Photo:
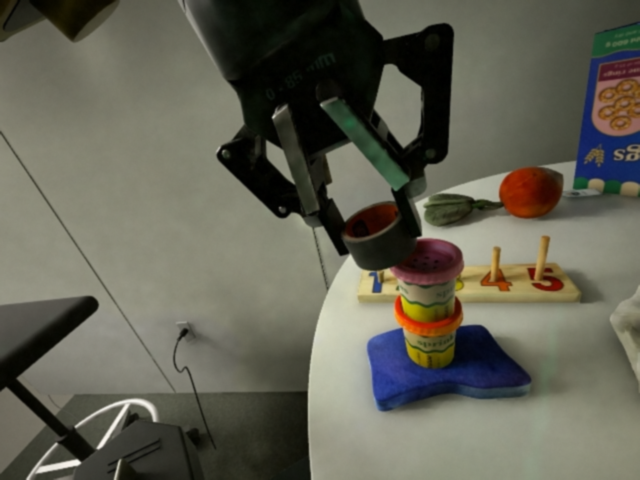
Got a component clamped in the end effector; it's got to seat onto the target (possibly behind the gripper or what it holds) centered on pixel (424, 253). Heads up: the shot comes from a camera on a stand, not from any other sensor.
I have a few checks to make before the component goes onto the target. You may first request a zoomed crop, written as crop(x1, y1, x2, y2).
crop(270, 110, 500, 340)
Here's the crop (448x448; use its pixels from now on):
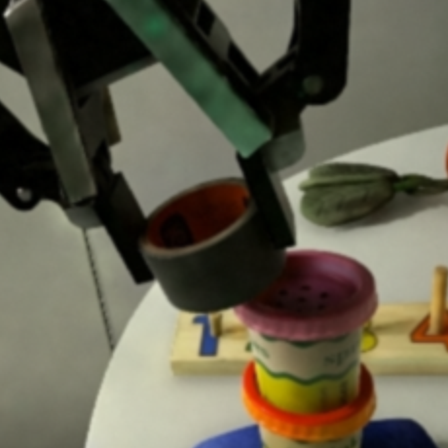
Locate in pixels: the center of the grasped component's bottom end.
(223, 270)
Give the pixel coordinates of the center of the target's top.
(301, 279)
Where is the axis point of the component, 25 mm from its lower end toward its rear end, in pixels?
(196, 216)
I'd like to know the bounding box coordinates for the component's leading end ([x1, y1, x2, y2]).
[165, 231, 286, 314]
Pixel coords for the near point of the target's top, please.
(308, 318)
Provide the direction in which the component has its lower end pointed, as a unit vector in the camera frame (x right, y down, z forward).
[0.47, 0.77, 0.44]
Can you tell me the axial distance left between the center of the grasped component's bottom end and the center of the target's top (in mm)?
10 mm
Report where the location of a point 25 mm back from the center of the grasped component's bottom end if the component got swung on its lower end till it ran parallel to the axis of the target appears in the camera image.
(215, 208)
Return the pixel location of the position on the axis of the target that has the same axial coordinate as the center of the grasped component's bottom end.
(300, 255)
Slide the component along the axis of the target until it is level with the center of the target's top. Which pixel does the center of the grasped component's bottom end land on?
(226, 294)
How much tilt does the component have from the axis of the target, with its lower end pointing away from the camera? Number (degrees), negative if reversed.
6.1
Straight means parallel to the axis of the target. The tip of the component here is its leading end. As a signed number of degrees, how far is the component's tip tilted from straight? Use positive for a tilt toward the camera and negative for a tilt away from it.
-6.1°
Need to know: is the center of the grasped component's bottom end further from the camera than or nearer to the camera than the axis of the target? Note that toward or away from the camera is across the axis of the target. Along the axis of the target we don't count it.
nearer
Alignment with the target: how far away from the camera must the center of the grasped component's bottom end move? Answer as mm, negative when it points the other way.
7
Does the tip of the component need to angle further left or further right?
Further left
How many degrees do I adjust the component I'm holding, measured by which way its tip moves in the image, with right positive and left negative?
-15.0°
